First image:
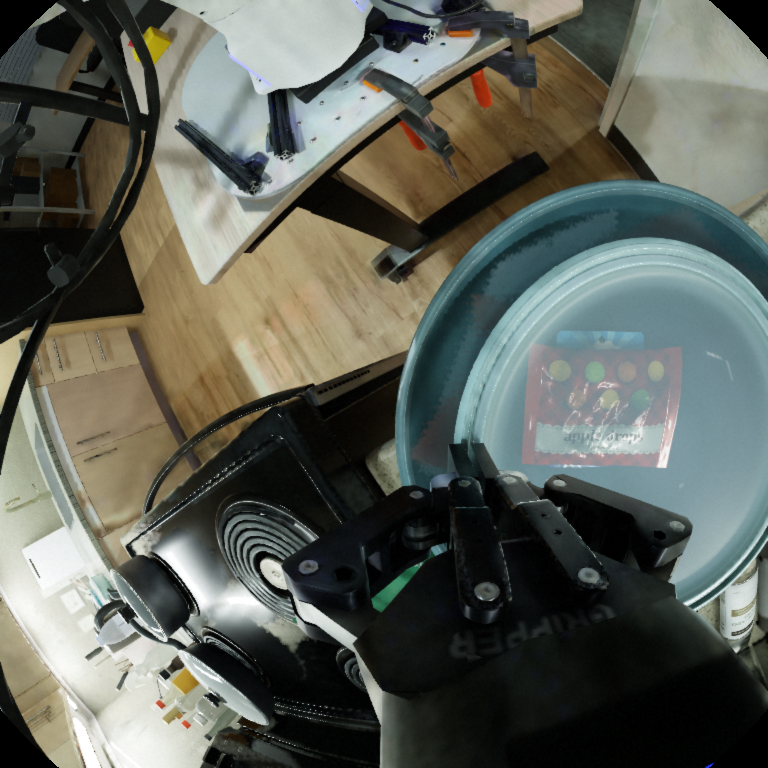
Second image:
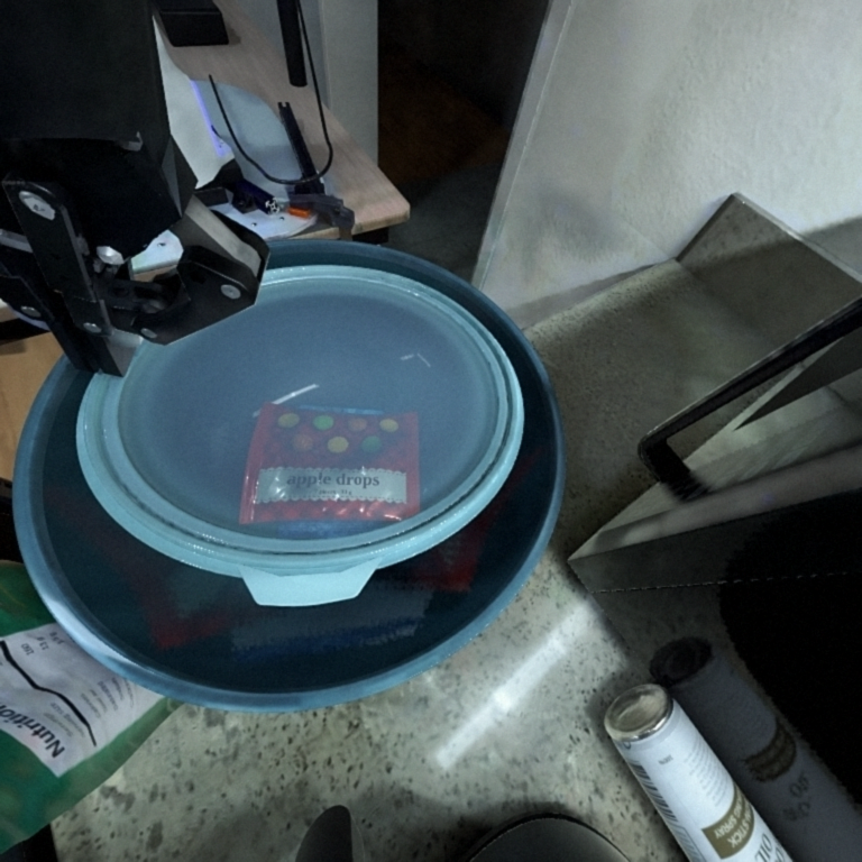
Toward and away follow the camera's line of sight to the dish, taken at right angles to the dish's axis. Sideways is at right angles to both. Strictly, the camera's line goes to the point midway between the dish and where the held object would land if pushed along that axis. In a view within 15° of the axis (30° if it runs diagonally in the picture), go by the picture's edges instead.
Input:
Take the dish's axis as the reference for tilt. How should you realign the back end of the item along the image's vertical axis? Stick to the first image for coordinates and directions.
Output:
Tilt it down
